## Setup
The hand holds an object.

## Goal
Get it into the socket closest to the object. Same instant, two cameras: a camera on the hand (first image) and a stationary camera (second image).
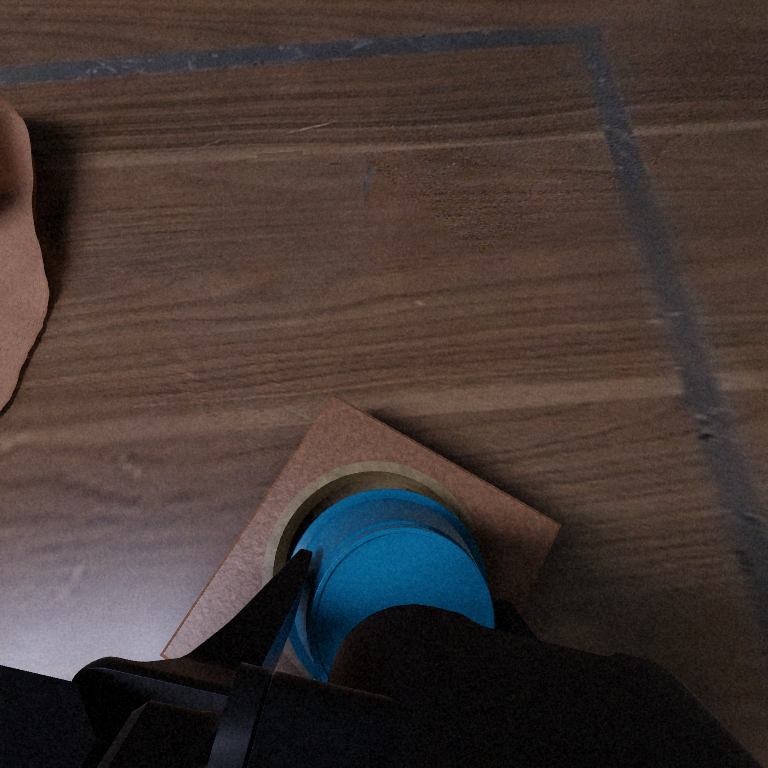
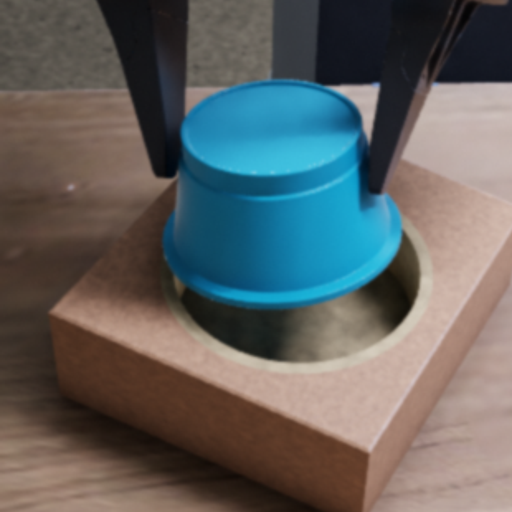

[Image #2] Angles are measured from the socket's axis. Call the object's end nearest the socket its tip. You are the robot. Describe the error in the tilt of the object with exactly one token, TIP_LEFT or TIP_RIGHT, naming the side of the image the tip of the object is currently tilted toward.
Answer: TIP_RIGHT

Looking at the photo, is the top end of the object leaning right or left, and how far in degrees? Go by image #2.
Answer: Left, 6.6°

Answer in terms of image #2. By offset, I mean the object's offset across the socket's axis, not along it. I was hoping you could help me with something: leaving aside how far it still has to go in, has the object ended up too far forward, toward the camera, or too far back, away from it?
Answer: back

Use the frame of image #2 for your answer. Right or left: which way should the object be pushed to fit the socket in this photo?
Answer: It should be pushed to the right.

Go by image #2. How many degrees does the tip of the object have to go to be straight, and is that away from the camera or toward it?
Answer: 9.7°, away from the camera

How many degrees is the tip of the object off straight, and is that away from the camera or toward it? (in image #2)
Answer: 9.7°, toward the camera

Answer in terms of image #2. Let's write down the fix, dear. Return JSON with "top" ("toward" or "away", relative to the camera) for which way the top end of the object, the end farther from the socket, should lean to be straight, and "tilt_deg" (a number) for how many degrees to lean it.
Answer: {"top": "toward", "tilt_deg": 9.7}
